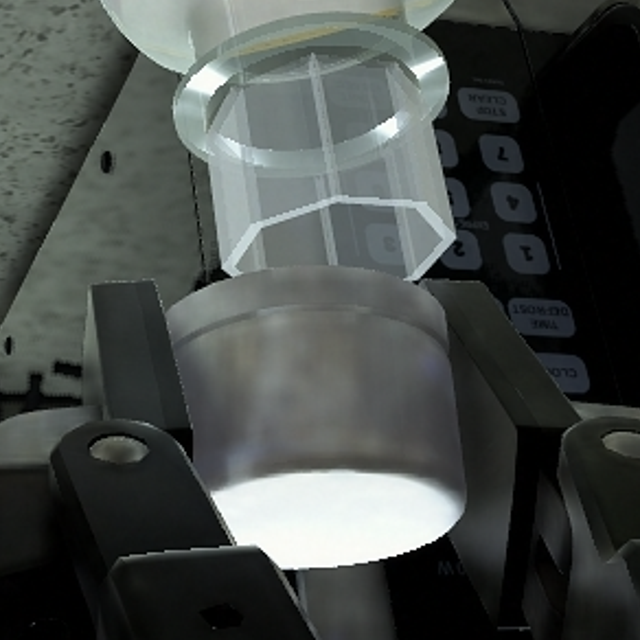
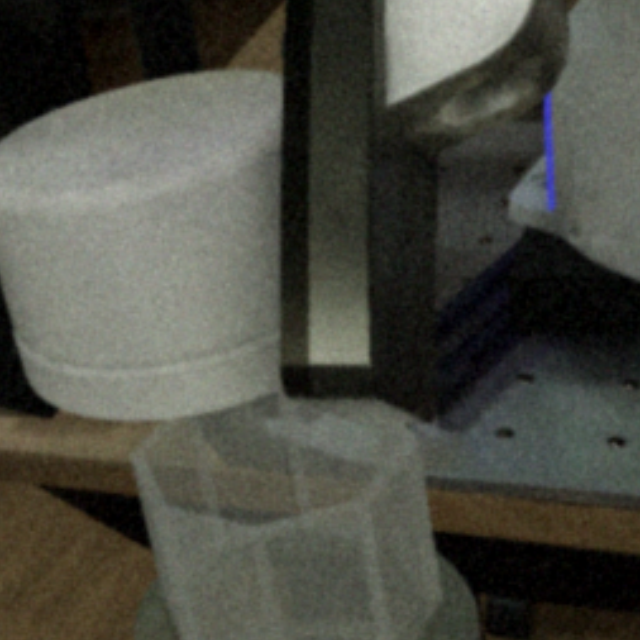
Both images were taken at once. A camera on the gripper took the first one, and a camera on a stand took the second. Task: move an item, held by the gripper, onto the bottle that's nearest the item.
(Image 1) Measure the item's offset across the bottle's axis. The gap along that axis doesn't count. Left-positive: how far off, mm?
6 mm
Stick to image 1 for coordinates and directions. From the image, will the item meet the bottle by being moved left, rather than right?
No
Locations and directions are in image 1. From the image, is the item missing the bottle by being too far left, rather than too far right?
Yes
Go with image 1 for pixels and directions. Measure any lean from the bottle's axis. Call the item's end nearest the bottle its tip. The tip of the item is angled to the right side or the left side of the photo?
It is angled to the right side.
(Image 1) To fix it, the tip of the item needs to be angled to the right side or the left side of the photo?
It needs to be angled to the left side.
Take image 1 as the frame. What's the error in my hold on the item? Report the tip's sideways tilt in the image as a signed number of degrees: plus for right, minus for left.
3°
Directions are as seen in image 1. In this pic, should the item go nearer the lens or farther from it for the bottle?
Farther
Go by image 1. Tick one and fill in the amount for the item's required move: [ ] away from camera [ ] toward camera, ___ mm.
Away from camera, 4 mm
